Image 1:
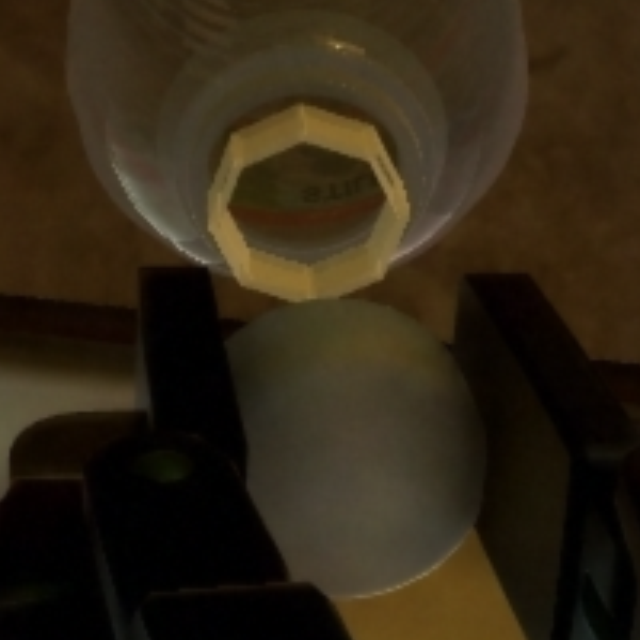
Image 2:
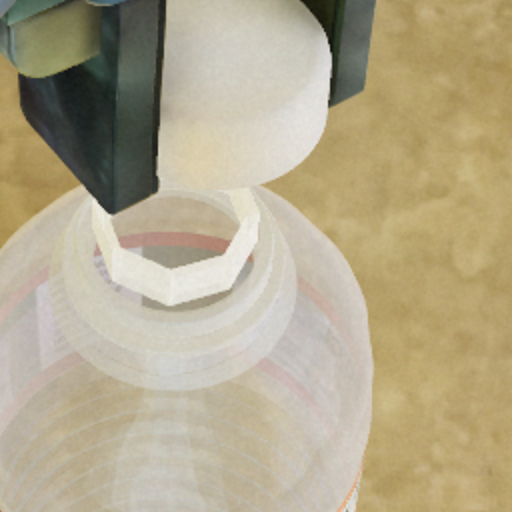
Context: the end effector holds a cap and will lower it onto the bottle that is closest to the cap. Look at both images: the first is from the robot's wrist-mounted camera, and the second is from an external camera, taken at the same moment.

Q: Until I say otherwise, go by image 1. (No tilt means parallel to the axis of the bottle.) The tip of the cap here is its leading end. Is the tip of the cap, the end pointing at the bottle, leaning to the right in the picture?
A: No

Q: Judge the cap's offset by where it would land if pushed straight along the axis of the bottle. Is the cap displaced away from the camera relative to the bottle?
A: Yes

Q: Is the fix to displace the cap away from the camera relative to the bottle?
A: No
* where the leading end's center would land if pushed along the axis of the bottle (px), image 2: [207, 235]
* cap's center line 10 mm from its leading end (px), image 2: [218, 49]
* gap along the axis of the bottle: 31 mm
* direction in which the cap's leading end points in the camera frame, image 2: [-0.05, 0.56, 0.83]
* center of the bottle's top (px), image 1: [308, 220]

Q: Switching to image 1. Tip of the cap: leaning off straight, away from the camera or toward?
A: Away

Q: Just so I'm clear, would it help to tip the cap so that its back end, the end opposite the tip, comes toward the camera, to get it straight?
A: No
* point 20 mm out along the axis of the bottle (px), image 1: [317, 311]
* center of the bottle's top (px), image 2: [176, 206]
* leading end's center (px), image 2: [215, 105]
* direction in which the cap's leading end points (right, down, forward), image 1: [0.03, -0.32, 0.95]
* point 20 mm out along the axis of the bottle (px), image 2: [178, 124]
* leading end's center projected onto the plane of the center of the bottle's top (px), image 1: [312, 268]
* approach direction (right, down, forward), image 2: [-0.04, 0.44, 0.89]
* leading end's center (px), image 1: [328, 424]
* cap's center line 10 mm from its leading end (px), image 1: [343, 477]
